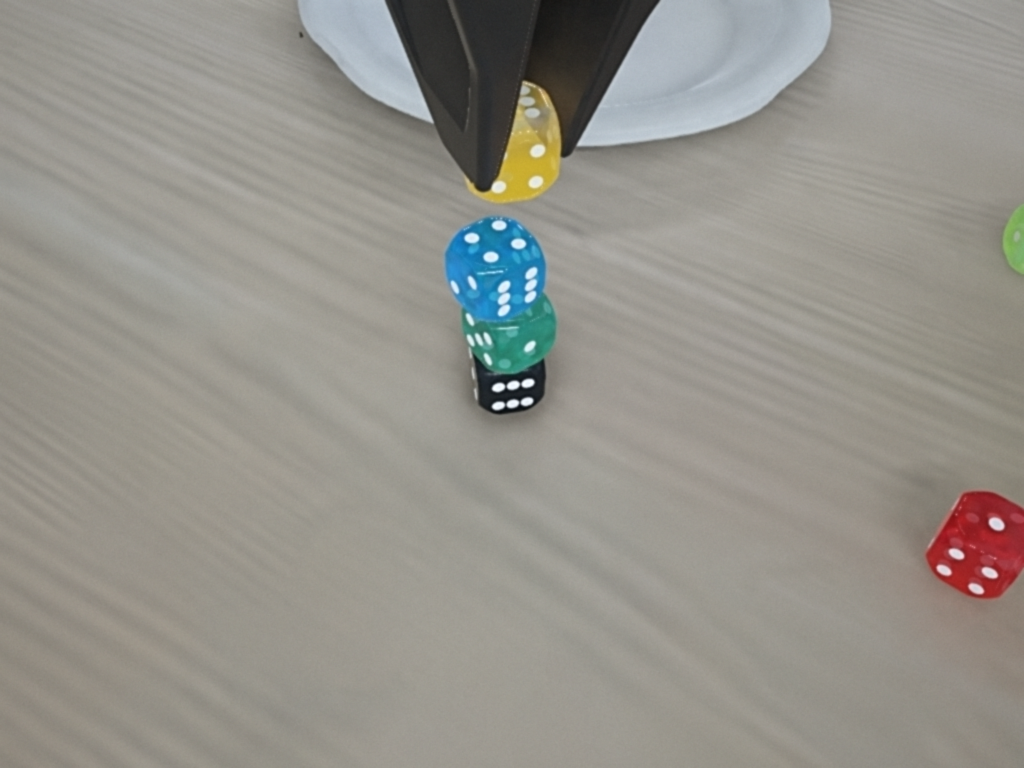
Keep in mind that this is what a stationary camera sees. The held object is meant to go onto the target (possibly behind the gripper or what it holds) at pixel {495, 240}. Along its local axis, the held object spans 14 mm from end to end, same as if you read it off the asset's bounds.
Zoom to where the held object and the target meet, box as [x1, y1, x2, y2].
[390, 100, 620, 330]
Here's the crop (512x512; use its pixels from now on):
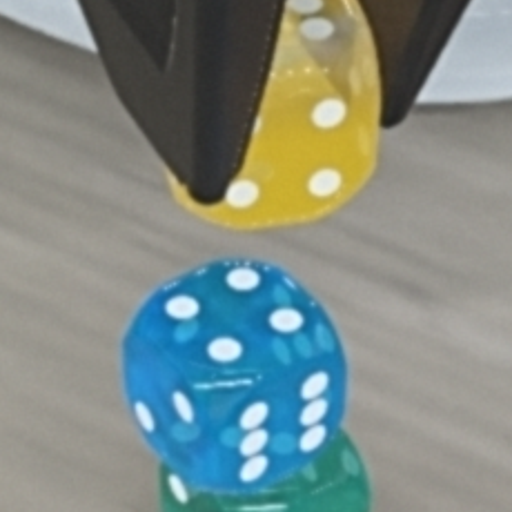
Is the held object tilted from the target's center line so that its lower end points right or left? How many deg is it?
Left, 1°
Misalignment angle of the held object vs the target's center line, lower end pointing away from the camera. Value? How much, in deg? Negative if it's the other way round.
0
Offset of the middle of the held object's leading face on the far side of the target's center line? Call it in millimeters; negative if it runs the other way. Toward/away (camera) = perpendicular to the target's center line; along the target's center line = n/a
-1.9
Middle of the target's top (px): [234, 313]
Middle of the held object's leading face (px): [259, 171]
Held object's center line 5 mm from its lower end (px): [260, 116]
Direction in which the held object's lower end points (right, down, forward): [-0.03, 0.63, 0.78]
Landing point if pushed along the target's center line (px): [256, 329]
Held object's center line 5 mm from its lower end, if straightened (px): [260, 115]
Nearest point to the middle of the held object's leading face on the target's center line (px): [235, 155]
